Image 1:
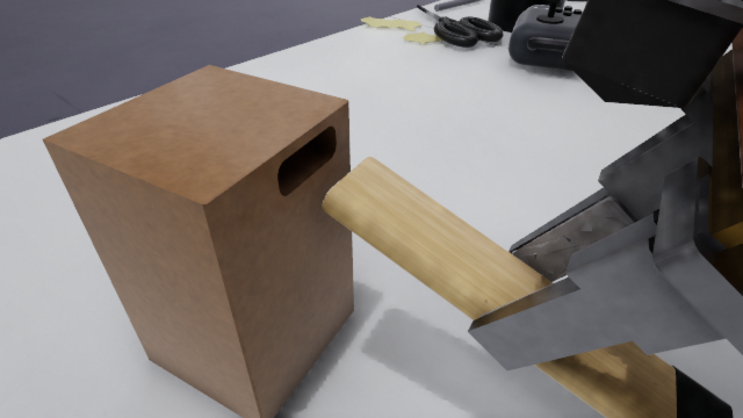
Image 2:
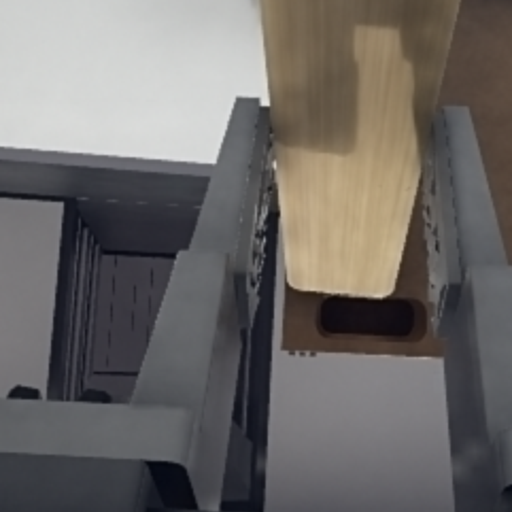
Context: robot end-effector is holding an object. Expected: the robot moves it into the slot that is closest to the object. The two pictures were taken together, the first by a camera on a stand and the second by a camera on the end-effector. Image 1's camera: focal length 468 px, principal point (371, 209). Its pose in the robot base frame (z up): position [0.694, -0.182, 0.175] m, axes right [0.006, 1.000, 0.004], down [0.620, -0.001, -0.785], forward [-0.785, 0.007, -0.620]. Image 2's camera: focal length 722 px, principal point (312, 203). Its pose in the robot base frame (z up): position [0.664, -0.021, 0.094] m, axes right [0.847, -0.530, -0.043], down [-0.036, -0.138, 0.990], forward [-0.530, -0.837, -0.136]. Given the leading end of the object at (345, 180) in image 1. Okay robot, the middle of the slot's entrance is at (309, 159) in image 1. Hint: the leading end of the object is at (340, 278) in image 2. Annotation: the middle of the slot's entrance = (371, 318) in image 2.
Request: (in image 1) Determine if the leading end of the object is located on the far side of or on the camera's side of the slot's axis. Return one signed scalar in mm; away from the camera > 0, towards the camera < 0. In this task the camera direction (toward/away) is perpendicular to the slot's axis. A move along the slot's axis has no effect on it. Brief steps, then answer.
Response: Leading end at (345, 180), slot at (309, 159)
Gap along the axis ≈ 7.4 mm
Pushed straight in, it lands at (326, 173)
Its miss has a component of 20.8 px away from the camera
Scale that way ≈ 1.57 px/mm
Offset = 20.8 / 1.57 = 13.2 mm
=> 13.2

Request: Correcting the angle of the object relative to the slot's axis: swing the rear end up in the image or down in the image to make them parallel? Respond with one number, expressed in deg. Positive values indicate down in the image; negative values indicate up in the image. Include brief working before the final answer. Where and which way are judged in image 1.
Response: Leading end at (345, 180)
50 mm back along its center line: (472, 270)
If it were straight, that would be at (493, 228)
The difference has a component of 48.8 px down in the image
At about 3.31 px/mm, that's 48.8 / 3.31 = 14.7 mm
Its rear end leans asin(14.7 / 50) = 17° that way, so its leading end points up in the image
=> -17

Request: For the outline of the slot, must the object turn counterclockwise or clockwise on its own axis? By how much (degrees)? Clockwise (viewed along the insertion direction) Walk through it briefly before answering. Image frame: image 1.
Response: Across its leading end, its midline runs from (341, 189) to (350, 169)
Matched to the slot, that would run from (341, 189) to (349, 170)
So it's rolled about 2° clockwise
=> counterclockwise, 2 degrees

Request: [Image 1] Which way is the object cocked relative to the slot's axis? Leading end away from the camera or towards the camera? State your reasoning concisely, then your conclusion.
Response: If it were straight, the object would be seen about 64° from end-on
It's seen about 77° from end-on
Its rear end leans 77 - 64 = 13° away from the camera, so its leading end points towards the camera
=> towards

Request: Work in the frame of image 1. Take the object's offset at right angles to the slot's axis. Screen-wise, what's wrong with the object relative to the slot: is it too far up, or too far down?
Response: It's too far down on the screen.

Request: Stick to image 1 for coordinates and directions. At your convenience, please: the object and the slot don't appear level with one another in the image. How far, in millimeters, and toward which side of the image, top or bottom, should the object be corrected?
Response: Toward the top, 2.6 mm

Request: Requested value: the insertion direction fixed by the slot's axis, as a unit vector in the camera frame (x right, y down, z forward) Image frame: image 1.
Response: [-0.87, -0.30, 0.38]

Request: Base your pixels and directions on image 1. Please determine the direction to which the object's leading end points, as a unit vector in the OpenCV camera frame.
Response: [-0.80, -0.58, 0.14]

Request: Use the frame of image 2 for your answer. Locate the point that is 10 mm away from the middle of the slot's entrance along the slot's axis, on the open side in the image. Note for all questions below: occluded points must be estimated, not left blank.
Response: (372, 319)

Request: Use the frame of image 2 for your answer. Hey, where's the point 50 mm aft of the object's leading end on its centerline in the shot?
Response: (346, 181)

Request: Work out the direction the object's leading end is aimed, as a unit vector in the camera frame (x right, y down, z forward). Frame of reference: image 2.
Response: [0.01, 0.49, 0.87]

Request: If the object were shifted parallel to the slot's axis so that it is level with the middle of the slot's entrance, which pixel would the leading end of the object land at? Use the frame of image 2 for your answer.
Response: (340, 279)
